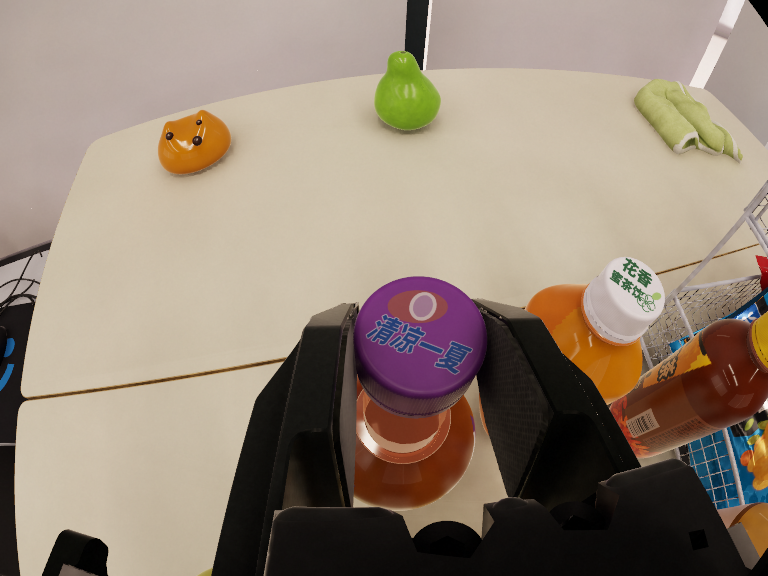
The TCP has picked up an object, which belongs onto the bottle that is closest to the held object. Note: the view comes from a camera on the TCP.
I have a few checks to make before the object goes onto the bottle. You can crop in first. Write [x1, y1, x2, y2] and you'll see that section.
[300, 260, 530, 490]
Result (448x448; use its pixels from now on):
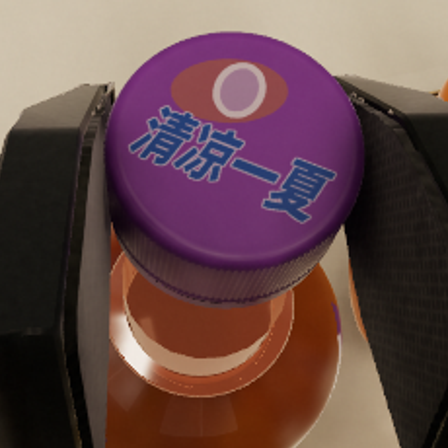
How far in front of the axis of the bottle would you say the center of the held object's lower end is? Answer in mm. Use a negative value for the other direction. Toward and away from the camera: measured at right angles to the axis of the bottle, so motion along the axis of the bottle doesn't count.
-6.1
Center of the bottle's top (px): (205, 277)
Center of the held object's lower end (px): (223, 198)
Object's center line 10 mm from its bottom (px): (230, 167)
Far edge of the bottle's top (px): (220, 201)
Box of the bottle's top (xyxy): [122, 200, 287, 359]
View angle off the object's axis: 22°
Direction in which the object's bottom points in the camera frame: [-0.01, 0.53, 0.85]
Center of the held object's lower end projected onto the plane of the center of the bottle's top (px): (215, 238)
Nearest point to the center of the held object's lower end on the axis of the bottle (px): (211, 242)
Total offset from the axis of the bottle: 6.1 mm
